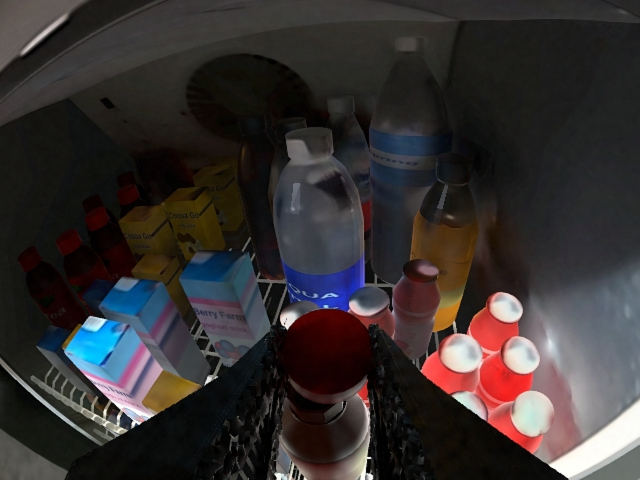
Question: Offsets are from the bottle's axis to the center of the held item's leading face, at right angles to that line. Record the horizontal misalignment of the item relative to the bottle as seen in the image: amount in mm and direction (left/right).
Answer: 6.9 mm right
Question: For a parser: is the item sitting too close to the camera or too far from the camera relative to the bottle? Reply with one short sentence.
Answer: It is too close to the camera.
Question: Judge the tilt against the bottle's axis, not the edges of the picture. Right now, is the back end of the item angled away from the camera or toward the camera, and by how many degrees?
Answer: Toward the camera, 19 degrees
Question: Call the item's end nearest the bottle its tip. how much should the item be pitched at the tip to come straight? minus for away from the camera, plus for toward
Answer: +19°
